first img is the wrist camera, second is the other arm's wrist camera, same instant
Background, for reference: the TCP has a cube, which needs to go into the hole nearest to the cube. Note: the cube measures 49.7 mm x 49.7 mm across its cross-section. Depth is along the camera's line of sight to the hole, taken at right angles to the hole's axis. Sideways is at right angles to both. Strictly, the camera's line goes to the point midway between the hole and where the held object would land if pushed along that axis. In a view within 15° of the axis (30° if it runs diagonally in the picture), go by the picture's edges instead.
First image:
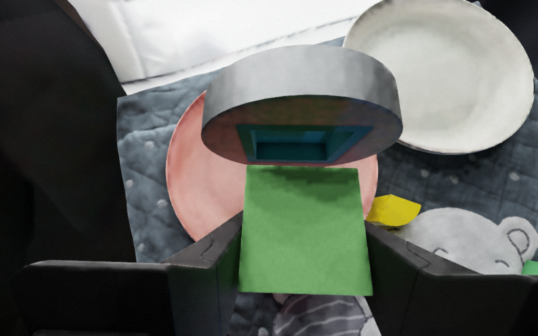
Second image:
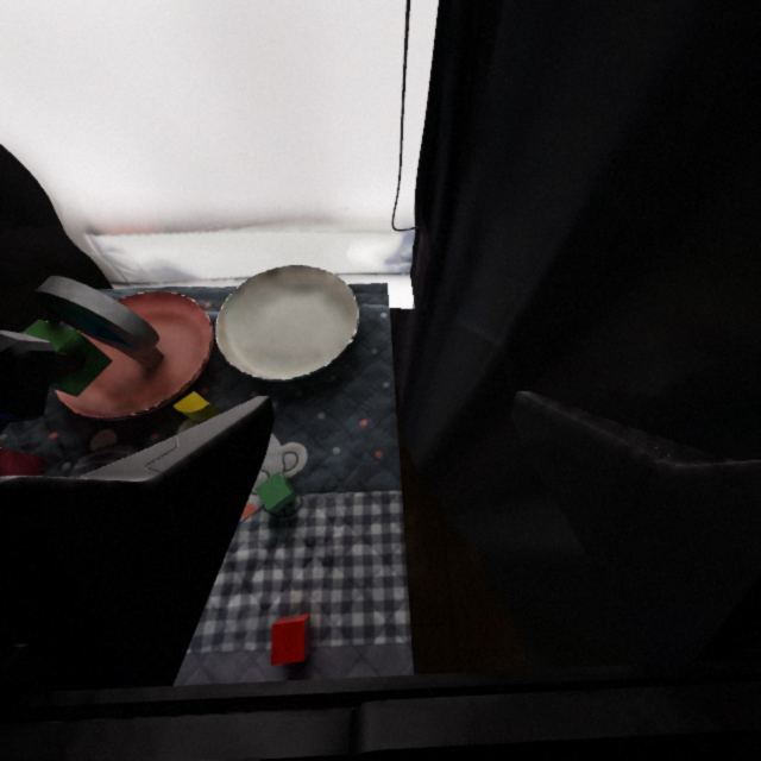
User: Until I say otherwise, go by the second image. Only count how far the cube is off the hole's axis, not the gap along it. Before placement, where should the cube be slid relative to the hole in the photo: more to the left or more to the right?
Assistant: It should be slid more to the right.
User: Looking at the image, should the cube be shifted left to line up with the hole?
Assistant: No
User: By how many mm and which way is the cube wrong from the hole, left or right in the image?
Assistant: 4 mm left
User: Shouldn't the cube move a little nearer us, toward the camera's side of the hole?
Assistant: No
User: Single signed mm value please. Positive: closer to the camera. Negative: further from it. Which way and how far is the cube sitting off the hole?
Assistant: 2
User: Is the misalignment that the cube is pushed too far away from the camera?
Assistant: No
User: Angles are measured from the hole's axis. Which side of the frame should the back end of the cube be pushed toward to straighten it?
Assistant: Right
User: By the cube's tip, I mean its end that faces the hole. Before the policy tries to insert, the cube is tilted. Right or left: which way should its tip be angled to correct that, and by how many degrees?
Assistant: Left, 5 degrees
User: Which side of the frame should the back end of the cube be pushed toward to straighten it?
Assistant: Right
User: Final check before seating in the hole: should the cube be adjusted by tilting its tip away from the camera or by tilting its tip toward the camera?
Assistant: It should be adjusted by tilting its tip 3° toward the camera.
